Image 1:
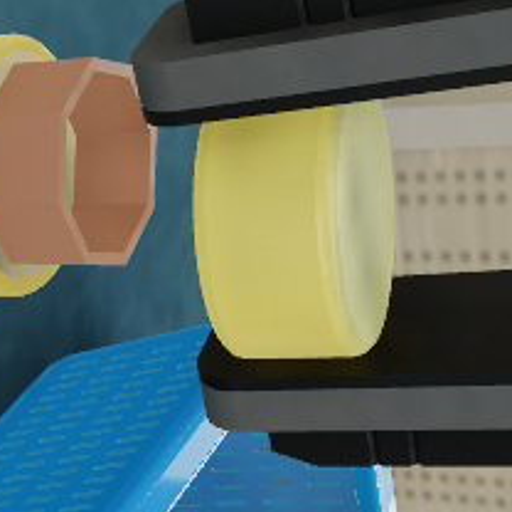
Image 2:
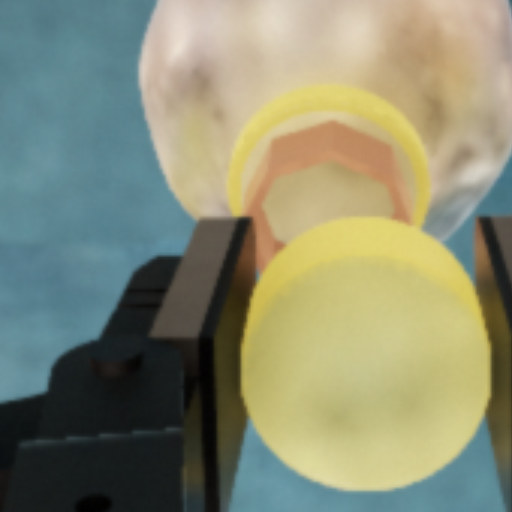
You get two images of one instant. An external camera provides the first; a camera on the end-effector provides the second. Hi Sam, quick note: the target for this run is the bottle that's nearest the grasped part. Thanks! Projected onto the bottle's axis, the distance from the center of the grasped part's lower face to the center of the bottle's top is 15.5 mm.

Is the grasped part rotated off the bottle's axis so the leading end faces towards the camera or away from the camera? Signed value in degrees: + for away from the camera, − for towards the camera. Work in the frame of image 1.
-8
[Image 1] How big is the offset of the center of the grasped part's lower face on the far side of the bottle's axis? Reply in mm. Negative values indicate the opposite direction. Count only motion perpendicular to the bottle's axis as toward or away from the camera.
-2.0
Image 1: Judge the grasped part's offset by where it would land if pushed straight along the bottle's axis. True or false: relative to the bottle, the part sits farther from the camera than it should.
False
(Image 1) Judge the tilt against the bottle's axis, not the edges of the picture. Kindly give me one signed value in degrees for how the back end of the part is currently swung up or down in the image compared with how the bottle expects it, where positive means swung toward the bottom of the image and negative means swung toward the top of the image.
-3°
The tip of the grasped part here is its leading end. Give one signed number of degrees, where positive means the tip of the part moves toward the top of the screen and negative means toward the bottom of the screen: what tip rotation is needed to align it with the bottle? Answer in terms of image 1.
3
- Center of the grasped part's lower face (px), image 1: x=232, y=219
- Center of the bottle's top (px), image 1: x=109, y=163
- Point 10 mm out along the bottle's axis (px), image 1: x=192, y=160
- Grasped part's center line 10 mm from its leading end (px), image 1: x=329, y=212
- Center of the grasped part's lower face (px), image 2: x=364, y=324
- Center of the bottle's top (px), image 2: x=327, y=230
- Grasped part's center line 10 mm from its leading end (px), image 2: x=365, y=362
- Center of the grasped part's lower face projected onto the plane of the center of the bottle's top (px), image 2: x=363, y=258
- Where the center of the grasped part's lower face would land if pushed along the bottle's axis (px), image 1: x=100, y=220
